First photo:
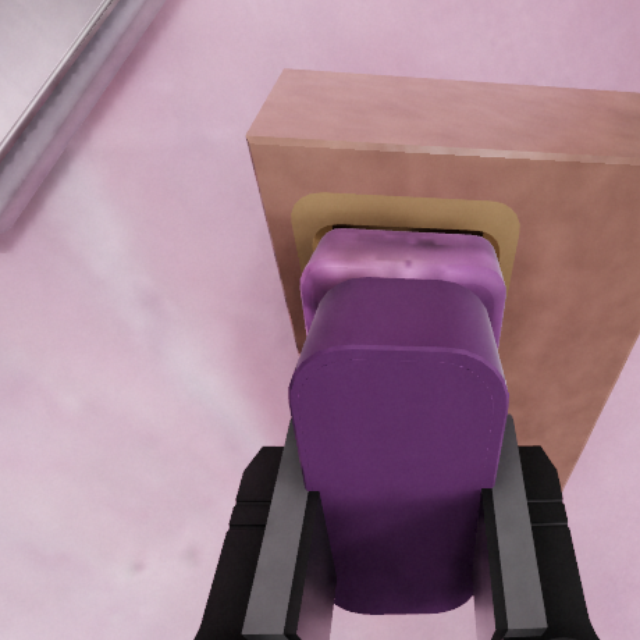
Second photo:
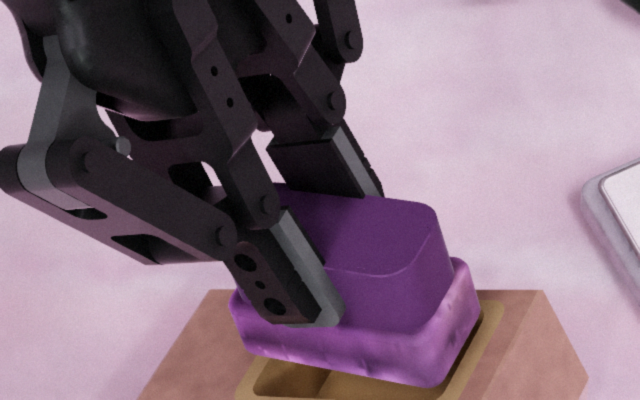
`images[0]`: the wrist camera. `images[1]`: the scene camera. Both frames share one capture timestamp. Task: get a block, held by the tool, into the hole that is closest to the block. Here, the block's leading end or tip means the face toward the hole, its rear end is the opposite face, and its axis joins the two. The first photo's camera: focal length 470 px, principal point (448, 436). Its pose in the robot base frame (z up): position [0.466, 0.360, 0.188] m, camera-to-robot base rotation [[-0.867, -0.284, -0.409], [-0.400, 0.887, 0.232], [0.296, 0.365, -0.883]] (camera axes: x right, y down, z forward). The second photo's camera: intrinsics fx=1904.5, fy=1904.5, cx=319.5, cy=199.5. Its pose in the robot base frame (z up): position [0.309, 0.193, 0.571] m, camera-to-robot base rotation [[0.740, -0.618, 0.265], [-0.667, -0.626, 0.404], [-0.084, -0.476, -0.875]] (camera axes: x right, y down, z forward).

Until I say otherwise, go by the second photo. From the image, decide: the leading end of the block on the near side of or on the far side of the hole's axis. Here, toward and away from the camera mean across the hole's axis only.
Near side

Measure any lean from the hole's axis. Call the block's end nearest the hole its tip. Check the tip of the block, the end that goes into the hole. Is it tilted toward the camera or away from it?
Away from it

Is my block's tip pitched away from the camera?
Yes.

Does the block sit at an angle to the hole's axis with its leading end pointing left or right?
Left

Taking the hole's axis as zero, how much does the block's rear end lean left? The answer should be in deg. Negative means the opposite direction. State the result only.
-8
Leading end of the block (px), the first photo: (407, 377)
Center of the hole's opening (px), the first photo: (407, 361)
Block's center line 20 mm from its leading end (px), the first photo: (406, 434)
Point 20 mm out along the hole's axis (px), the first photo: (406, 425)
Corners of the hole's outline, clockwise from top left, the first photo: (308, 222), (503, 231), (468, 445), (346, 444)
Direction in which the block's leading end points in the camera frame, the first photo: [-0.05, -0.64, 0.76]
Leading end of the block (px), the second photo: (362, 331)
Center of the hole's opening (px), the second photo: (366, 352)
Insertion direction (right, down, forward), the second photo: [0.43, 0.73, 0.52]
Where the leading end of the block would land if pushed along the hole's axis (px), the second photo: (375, 353)
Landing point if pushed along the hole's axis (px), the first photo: (408, 350)
